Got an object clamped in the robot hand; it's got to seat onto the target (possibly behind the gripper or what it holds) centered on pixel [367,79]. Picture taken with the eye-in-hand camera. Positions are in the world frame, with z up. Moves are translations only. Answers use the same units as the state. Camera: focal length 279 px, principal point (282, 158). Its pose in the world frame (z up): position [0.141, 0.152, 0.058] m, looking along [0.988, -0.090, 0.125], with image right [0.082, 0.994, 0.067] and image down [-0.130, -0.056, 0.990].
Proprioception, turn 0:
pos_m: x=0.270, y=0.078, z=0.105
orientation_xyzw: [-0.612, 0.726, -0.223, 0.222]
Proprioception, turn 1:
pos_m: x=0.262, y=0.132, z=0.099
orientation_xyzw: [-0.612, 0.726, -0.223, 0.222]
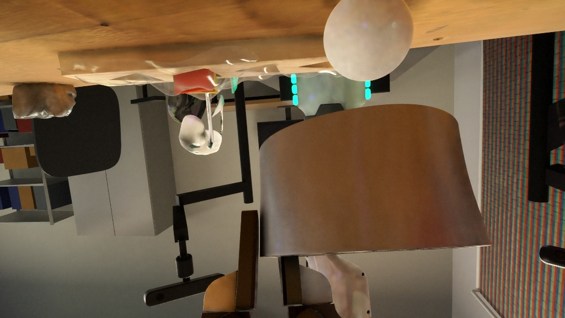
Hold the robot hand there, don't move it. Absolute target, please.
x=0.262, y=0.132, z=0.099
